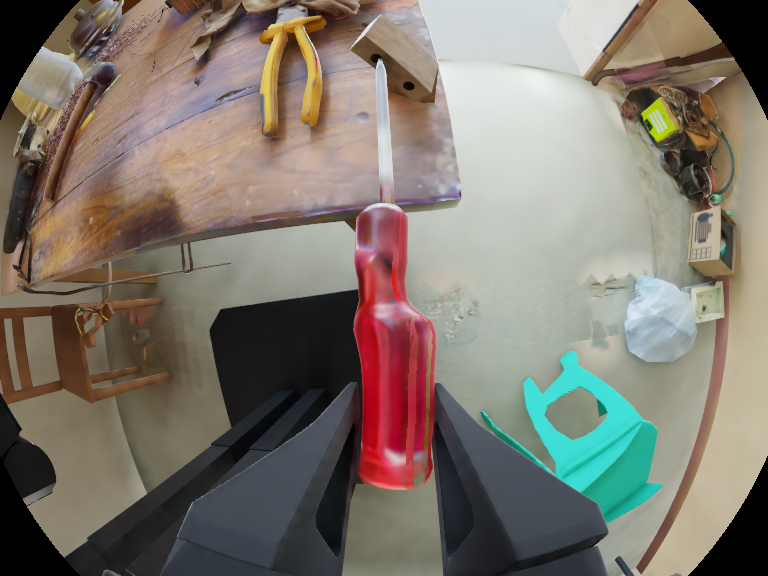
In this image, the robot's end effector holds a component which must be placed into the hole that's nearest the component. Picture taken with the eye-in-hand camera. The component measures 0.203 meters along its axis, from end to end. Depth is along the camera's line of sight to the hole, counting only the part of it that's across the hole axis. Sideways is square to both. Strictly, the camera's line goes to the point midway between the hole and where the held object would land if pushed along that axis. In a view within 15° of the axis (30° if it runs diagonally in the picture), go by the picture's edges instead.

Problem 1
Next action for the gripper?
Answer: Tilt the component's back end 16° left, pivoting on its leading end. Move the component 2 mm left and 2 mm away from the camera. Then guide it straight in.
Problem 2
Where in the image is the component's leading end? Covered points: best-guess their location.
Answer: (380, 59)
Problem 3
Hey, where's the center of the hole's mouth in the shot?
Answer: (376, 58)
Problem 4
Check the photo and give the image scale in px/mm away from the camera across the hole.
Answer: 1.4
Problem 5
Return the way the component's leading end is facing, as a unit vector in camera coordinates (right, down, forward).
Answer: [-0.02, -0.99, 0.15]
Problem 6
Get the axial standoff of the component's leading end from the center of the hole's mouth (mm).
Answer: 2 mm
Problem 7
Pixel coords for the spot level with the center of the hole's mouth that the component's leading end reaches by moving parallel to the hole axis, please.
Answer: (380, 58)
